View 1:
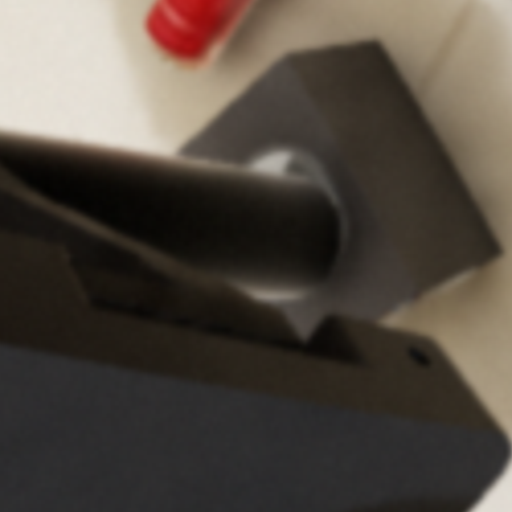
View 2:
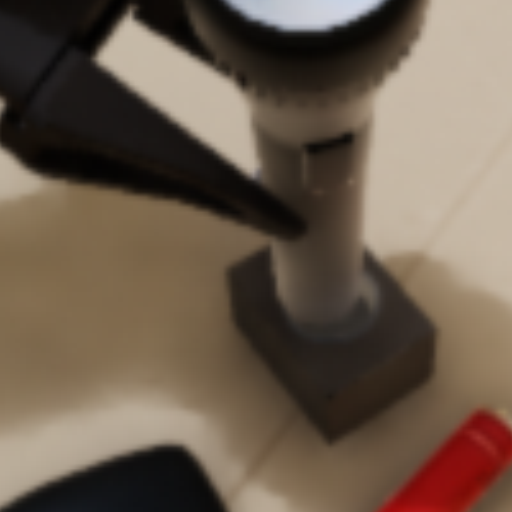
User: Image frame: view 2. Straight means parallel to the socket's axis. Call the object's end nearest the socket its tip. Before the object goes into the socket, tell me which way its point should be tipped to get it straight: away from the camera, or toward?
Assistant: Toward
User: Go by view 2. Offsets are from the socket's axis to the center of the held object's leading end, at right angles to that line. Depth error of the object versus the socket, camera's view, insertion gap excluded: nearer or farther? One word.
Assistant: farther
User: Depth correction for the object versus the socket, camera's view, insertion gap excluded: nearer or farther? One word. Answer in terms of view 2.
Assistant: nearer
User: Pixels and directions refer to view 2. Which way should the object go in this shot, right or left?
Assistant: It should go right.
